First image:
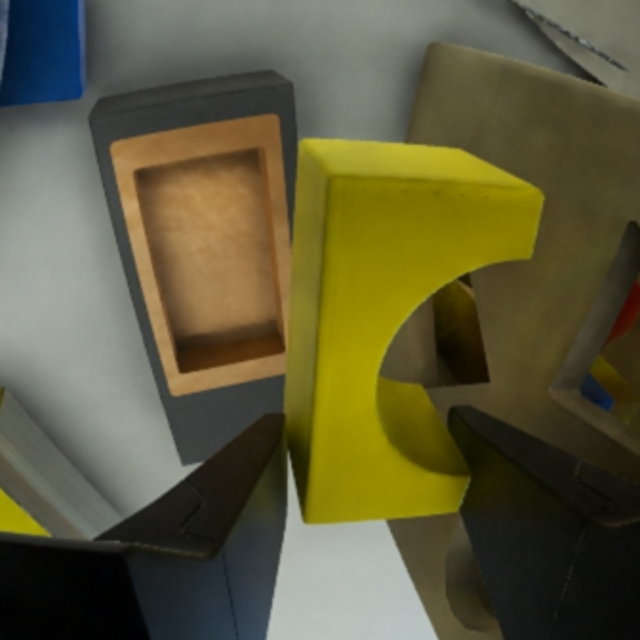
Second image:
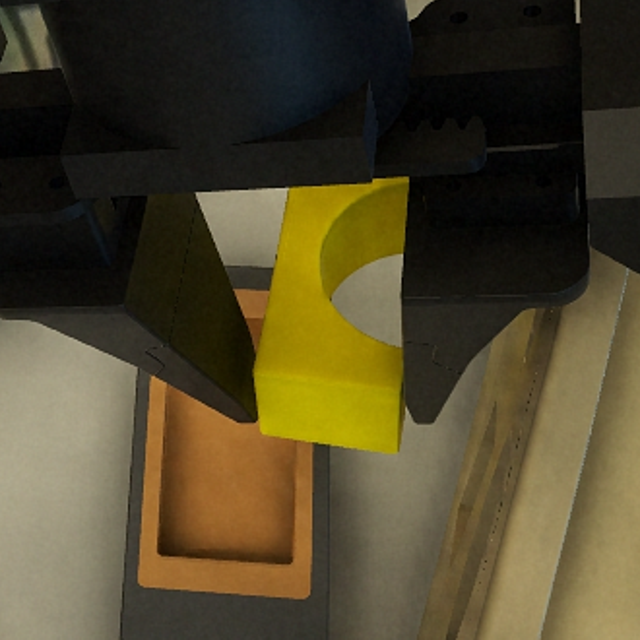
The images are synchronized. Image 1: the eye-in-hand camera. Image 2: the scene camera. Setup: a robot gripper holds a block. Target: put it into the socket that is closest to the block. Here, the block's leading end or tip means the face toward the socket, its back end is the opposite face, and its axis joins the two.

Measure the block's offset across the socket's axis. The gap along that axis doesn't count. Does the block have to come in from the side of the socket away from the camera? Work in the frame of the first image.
No

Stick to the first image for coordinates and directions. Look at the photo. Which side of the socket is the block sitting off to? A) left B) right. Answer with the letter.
B

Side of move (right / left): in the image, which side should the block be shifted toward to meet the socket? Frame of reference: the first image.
Left

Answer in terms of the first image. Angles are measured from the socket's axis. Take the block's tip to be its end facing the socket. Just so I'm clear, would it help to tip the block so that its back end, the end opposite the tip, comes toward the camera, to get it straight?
No

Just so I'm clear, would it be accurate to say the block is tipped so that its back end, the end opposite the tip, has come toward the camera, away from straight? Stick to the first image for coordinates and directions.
Yes

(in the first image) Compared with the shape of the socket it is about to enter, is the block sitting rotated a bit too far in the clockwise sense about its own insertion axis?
Yes

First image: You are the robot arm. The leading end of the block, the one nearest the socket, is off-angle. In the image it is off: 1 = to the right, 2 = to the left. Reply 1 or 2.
1

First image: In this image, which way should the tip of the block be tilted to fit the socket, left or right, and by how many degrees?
Left, 5 degrees
